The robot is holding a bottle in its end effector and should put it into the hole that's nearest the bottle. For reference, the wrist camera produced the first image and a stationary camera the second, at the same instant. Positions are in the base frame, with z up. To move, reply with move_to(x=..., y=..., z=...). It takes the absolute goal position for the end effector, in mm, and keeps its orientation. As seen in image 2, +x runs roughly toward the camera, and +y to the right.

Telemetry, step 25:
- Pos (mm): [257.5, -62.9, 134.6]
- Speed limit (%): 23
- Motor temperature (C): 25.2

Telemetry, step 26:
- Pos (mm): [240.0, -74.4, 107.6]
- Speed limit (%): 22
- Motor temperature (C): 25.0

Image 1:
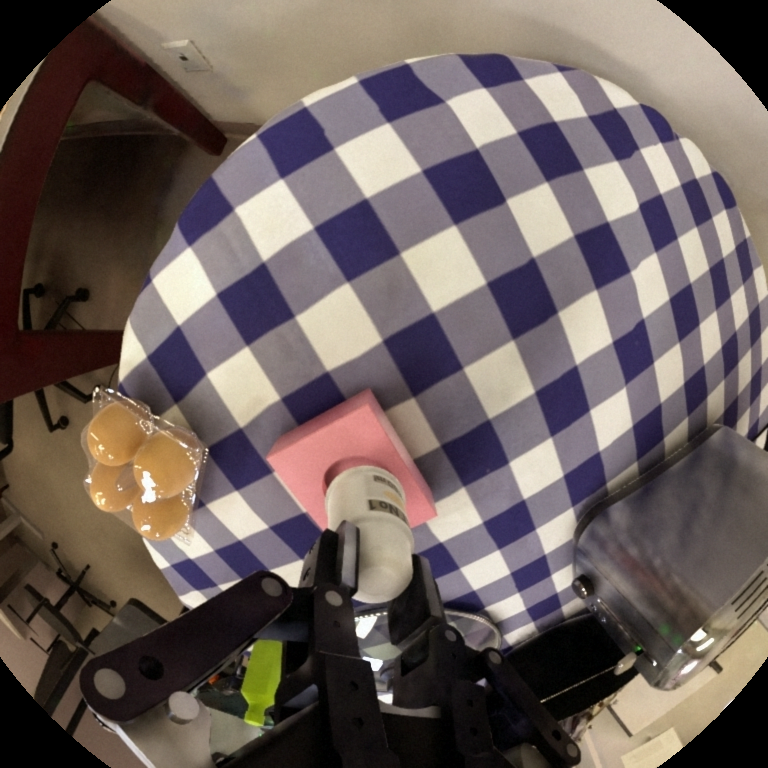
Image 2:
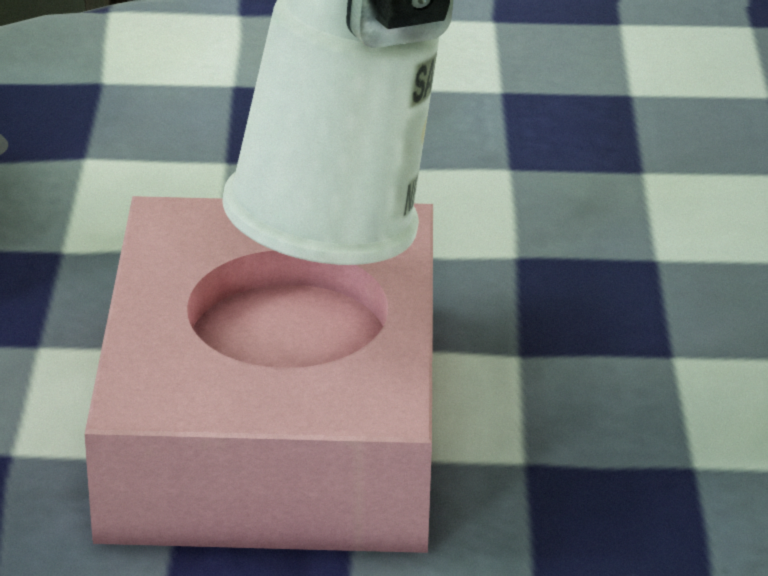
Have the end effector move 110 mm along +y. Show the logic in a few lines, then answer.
Now at [240.0, -74.4, 107.6]
Move by [0.0, 110.0, 0.0]
x: 240.0 + 0.0 = 240.0
y: -74.4 + 110.0 = 35.6
z: 107.6 + 0.0 = 107.6
Answer: move_to(x=240.0, y=35.6, z=107.6)
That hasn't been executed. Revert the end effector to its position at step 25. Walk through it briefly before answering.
Now at [240.0, -74.4, 107.6]
Move by [17.5, 11.5, 27.0]
x: 240.0 + 17.5 = 257.5
y: -74.4 + 11.5 = -62.9
z: 107.6 + 27.0 = 134.6
Answer: move_to(x=257.5, y=-62.9, z=134.6)
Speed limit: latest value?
22%
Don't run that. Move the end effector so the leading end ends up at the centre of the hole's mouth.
move_to(x=242.6, y=-81.7, z=83.7)
